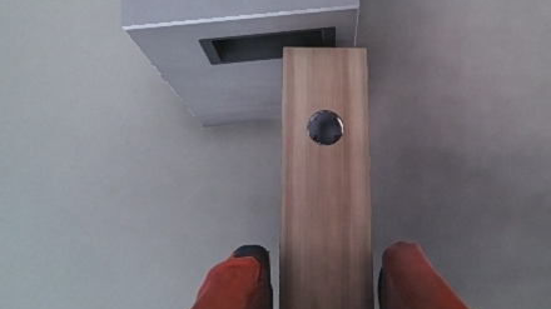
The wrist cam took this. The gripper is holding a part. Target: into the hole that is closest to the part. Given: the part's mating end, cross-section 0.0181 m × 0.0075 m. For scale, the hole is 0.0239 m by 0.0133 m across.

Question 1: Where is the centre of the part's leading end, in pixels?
(324,52)
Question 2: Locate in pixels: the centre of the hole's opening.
(270,46)
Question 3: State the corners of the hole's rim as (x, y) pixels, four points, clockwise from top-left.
(211,40), (323,30), (324,52), (221,62)
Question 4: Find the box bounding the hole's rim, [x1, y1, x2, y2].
[211, 30, 324, 62]
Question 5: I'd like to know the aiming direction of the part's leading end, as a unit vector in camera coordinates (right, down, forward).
[-0.01, -0.95, 0.30]
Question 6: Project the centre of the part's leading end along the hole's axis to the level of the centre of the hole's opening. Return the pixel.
(323,40)
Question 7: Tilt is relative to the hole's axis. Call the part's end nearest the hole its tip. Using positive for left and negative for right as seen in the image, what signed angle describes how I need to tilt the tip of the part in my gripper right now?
5°
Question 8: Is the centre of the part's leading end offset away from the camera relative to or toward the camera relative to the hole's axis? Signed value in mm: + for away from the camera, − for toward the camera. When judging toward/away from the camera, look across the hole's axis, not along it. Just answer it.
-0.7
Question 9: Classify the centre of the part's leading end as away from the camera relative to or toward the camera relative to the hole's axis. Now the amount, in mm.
toward, 0.7 mm
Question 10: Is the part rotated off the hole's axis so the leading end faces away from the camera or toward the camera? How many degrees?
away, 1°
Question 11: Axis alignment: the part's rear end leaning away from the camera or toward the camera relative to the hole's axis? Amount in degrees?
toward, 1°
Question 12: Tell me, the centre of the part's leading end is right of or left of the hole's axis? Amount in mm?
right, 11.8 mm
